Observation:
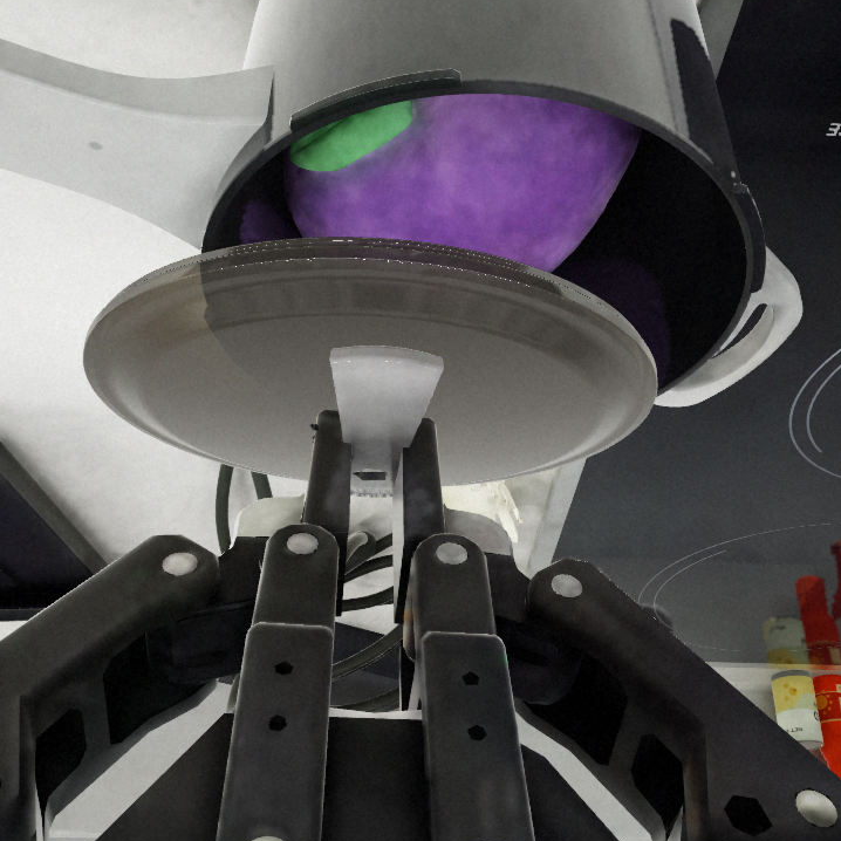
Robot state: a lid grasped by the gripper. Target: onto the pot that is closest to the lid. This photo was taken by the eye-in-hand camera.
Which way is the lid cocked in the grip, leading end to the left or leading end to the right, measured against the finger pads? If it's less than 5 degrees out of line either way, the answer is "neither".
neither
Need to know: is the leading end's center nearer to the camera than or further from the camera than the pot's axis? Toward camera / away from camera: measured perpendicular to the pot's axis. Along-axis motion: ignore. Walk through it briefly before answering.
Leading end at (375, 380), pot at (476, 303)
Gap along the axis ≈ 16.6 mm
Pushed straight on, it lands at (378, 315)
Its miss has a component of 14.2 px further from the camera
Scale that way ≈ 2.94 px/mm
Offset = 14.2 / 2.94 = 4.8 mm
Answer: further
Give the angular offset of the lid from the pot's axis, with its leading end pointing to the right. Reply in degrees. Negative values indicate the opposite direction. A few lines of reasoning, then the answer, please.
Leading end at (375, 380)
20 mm back along its center line: (371, 472)
If it were straight, that would be at (371, 464)
The difference has a component of 0.9 px to the left
At about 5.09 px/mm, that's 0.9 / 5.09 = 0.2 mm
Its tail end leans asin(0.2 / 20) = 1° that way, so its leading end points to the right
Answer: 1
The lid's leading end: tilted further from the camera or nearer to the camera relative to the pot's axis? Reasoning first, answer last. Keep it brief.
Leading end at (375, 380)
20 mm back along its center line: (371, 472)
If it were straight, that would be at (371, 464)
The difference has a component of 8.9 px further from the camera
At about 2.49 px/mm, that's 8.9 / 2.49 = 3.6 mm
Its tail end leans asin(3.6 / 20) = 10° that way, so its leading end points nearer to the camera
Answer: nearer
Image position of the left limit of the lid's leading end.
(103, 371)
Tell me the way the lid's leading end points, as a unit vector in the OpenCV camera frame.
[0.02, -0.94, 0.35]
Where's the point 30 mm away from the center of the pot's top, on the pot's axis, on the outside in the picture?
(477, 425)
